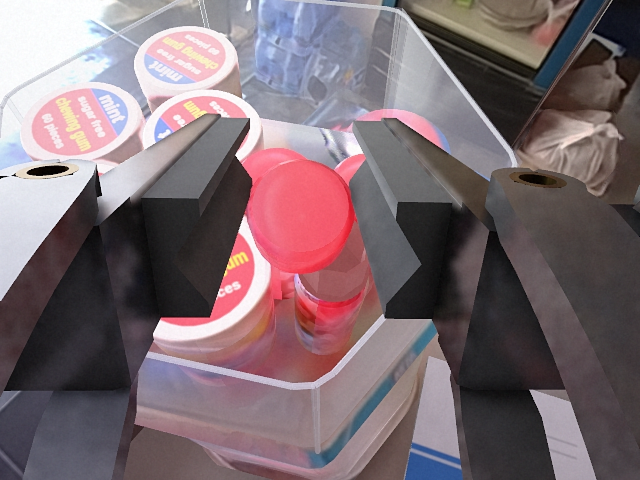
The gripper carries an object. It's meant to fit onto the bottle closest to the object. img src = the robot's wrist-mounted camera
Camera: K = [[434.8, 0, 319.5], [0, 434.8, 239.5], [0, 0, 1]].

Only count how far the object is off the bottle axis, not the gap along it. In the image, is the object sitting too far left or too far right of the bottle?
Left

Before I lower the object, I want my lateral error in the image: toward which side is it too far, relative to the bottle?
The left.

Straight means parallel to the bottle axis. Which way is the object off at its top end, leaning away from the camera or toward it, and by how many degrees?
Toward the camera, 14°

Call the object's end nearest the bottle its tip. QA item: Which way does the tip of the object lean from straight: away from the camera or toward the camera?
The tip leans 14° away from the camera.

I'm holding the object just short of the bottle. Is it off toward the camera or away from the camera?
It's off toward the camera.

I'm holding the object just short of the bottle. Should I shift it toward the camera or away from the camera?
I should shift it away from the camera.

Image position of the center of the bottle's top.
[337, 245]

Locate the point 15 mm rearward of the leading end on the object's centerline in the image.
[300, 210]

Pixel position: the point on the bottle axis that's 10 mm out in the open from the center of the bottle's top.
[340, 230]

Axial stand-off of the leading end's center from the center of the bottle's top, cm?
1.48 cm

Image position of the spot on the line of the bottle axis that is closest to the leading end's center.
[341, 222]

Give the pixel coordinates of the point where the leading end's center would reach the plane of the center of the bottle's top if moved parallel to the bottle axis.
[300, 250]
